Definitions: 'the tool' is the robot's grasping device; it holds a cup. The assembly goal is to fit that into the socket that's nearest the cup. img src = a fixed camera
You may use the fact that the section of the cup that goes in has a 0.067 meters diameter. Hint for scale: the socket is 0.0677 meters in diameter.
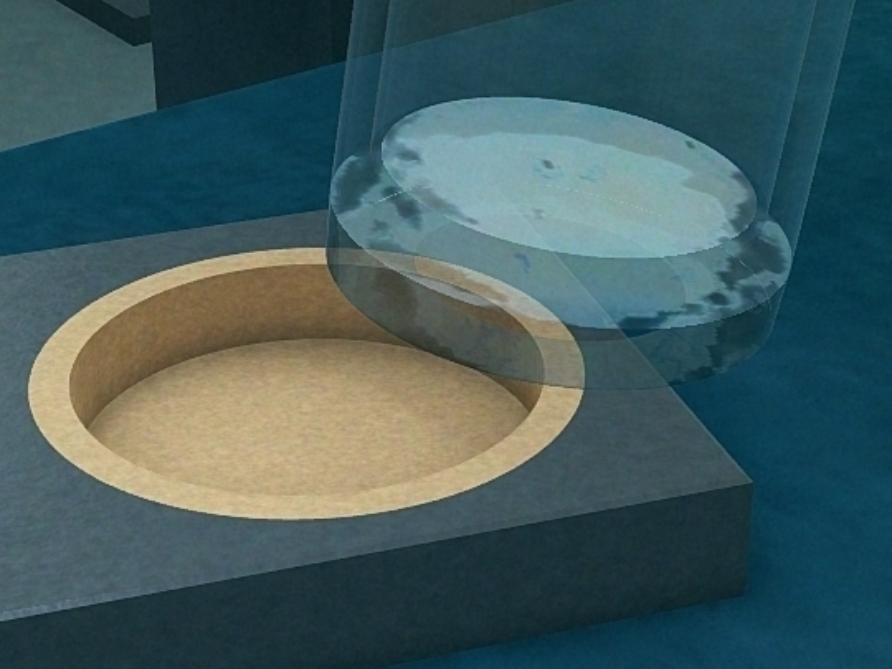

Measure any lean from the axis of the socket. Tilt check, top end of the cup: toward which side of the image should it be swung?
Left
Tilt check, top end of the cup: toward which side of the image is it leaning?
Right
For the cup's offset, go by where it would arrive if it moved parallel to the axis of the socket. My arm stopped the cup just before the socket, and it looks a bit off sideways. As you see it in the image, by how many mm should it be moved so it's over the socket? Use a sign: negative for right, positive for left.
+35.1 mm
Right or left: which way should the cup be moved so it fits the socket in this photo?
left
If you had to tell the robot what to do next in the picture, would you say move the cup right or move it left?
I'd say move it left.
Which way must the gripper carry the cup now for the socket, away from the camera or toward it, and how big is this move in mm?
Toward the camera, 14.2 mm.
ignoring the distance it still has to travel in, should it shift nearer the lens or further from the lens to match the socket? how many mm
nearer the lens, 14.2 mm
